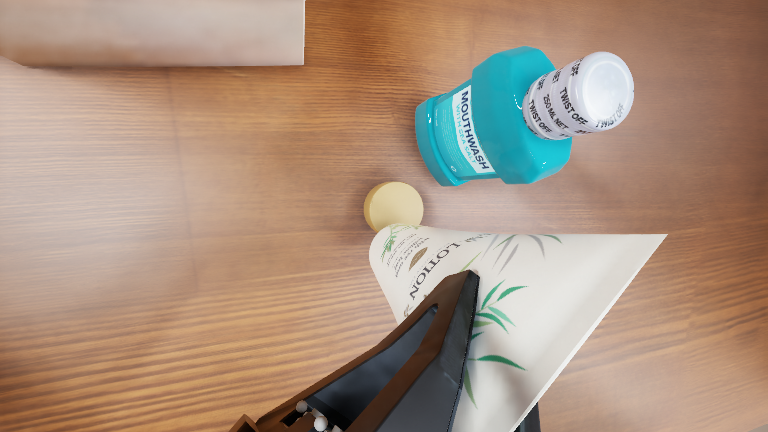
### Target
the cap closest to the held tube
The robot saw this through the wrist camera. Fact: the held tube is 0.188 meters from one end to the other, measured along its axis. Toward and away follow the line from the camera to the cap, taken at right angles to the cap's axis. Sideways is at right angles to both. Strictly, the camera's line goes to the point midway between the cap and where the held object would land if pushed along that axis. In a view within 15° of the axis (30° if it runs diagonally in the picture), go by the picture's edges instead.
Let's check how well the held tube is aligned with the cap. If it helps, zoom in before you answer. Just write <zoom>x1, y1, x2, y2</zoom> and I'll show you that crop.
<zoom>250, 102, 580, 432</zoom>
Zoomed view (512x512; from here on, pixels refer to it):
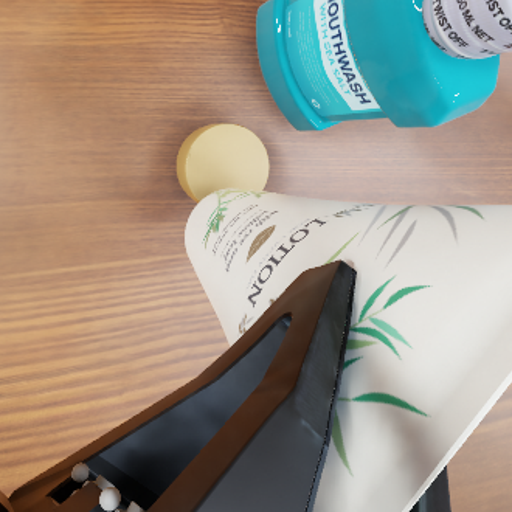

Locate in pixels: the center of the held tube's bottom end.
(232, 236)

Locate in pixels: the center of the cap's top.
(228, 167)

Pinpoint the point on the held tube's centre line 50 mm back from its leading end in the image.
(257, 252)

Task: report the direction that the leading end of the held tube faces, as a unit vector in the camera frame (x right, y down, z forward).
[-0.16, -0.02, 0.99]

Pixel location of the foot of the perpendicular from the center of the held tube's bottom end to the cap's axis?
(237, 169)

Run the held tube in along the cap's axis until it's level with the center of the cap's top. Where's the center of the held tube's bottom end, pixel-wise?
(223, 230)

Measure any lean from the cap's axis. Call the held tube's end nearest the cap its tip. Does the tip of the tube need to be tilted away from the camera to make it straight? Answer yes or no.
no

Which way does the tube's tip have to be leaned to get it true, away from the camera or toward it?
Toward
